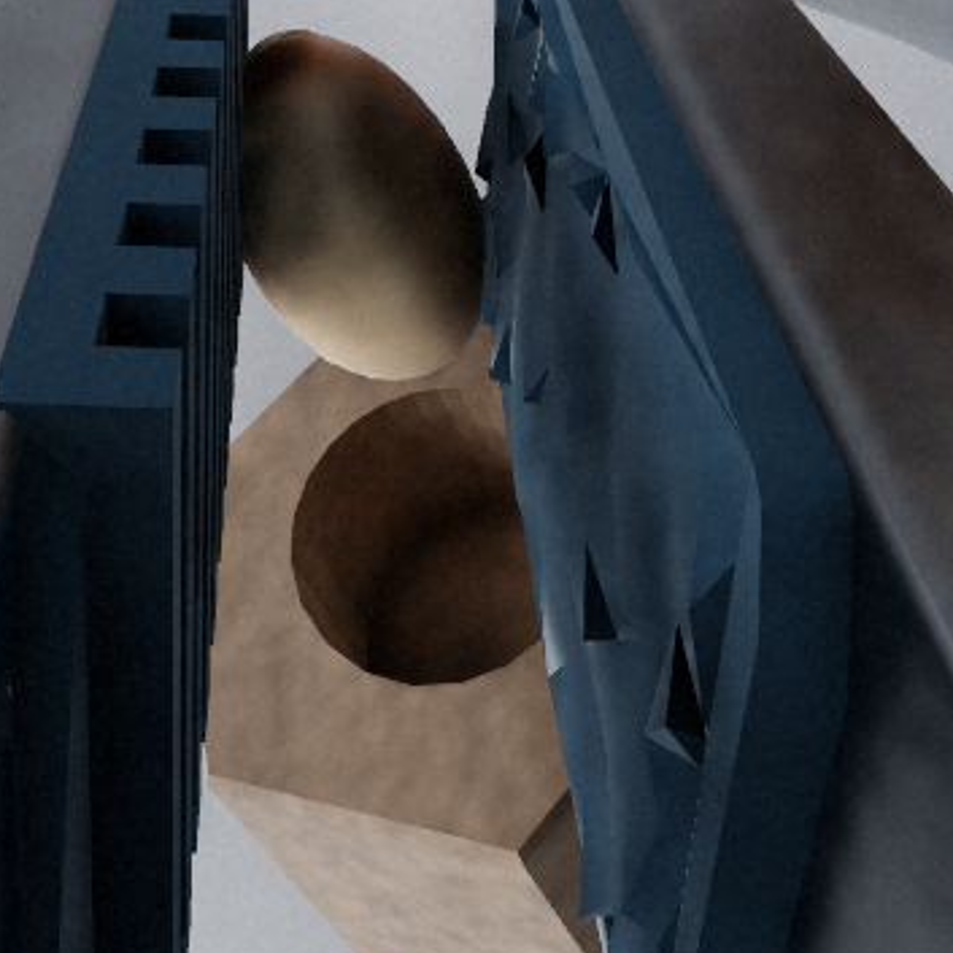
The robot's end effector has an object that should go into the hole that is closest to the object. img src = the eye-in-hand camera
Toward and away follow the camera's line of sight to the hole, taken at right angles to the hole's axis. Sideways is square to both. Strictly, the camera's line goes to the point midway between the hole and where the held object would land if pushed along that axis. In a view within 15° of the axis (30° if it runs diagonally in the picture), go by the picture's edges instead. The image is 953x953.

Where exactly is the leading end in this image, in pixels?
[418, 350]

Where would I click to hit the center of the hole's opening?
[433, 525]

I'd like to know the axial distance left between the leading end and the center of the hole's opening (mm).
10.3 mm

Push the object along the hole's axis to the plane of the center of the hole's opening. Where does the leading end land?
[478, 461]

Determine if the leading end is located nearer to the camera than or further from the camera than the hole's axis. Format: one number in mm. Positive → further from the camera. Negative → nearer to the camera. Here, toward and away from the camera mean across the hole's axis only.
1.9

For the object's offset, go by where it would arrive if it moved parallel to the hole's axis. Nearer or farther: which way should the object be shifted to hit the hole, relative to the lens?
Nearer

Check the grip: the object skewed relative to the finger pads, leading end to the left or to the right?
right

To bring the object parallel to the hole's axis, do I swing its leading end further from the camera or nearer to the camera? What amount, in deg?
further, 7°

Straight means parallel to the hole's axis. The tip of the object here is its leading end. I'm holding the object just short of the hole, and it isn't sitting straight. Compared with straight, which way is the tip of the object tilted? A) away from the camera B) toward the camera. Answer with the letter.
B

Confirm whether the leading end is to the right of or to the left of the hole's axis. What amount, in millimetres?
right, 4.0 mm

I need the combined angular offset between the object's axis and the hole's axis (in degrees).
8°
